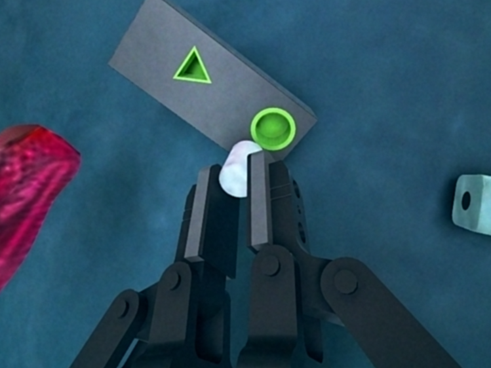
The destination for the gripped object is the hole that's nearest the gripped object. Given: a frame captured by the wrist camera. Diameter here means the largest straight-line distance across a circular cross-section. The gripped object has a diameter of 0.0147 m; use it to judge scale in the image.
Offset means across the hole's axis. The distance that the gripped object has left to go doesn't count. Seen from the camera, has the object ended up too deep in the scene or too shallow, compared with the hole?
Too deep
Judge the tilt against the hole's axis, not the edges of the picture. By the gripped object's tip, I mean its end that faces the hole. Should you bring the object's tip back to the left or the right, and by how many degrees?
The left, 9°
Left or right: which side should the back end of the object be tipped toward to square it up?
Right
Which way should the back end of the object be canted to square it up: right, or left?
It should be canted right.
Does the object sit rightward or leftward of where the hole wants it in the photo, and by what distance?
Leftward, 11 mm
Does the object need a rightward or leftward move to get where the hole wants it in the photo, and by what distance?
Rightward, 11 mm
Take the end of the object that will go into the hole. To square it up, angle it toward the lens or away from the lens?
Away from the lens
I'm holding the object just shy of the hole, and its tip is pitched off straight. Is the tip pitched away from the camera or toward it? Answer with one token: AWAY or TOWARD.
TOWARD
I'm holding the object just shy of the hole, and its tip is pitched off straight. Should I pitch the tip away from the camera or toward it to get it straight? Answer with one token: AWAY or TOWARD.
AWAY
